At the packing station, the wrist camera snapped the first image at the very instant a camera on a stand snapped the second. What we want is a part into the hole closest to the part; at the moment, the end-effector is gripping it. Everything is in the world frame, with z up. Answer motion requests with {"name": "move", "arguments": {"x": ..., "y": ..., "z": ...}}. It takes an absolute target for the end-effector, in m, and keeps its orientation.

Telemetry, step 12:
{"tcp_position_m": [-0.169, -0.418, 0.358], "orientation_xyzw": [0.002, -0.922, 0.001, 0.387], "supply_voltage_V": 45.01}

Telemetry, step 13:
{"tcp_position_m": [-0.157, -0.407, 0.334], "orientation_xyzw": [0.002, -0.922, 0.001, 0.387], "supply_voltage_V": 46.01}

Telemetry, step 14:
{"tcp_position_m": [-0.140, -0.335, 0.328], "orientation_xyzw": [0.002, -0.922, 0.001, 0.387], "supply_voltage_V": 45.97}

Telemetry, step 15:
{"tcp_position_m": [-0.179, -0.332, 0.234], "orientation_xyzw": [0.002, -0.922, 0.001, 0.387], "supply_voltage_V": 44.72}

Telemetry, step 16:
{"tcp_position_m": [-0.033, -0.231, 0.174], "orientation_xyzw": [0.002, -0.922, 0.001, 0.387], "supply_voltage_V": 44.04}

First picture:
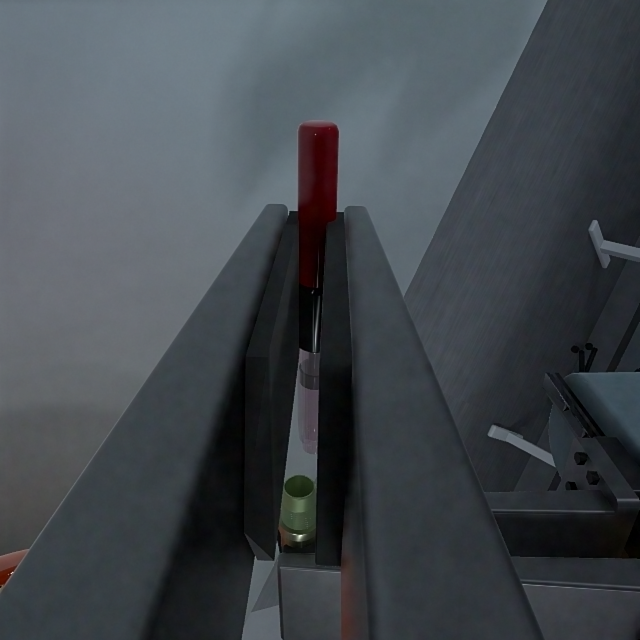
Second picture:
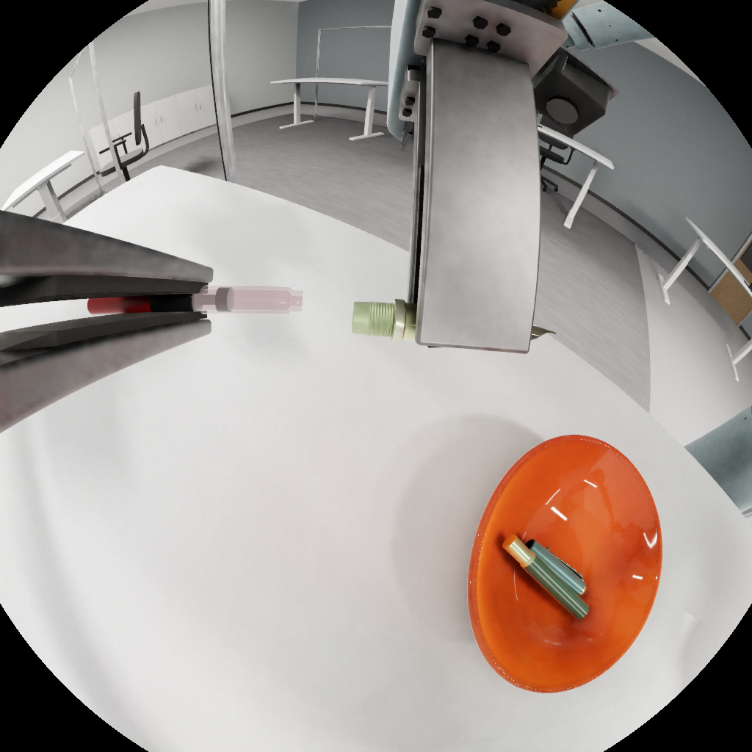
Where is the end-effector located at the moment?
[-0.033, -0.231, 0.174]
